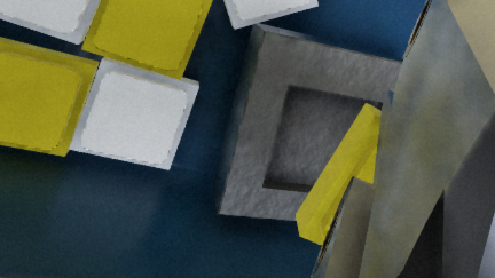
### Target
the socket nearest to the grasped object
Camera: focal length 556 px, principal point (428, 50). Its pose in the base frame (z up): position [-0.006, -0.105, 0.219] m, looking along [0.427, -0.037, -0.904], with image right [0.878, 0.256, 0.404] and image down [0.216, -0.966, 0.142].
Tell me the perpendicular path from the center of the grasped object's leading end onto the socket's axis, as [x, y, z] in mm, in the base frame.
[3.9, -9.1, 0.0]

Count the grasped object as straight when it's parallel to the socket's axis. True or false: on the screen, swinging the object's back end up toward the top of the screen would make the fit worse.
False

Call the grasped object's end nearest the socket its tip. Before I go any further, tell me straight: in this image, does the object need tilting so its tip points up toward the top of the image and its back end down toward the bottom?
No

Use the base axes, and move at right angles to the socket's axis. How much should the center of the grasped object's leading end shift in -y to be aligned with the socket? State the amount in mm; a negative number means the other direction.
9.1

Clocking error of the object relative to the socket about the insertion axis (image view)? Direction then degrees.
CW 16 deg

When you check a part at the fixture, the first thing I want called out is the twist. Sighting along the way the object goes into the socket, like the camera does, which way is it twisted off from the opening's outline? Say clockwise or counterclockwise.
clockwise

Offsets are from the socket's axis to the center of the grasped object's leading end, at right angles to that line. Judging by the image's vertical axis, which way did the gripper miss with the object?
Up

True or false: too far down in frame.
False

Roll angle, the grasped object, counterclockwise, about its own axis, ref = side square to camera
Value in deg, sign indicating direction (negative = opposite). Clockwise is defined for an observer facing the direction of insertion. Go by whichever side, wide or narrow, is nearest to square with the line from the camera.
31
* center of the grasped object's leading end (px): (384, 184)
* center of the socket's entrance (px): (326, 144)
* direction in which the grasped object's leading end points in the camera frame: [-0.32, -0.22, 0.92]
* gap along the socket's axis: 65.4 mm
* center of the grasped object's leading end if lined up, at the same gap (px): (389, 221)
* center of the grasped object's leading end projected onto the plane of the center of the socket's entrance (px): (322, 117)
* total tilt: 7°
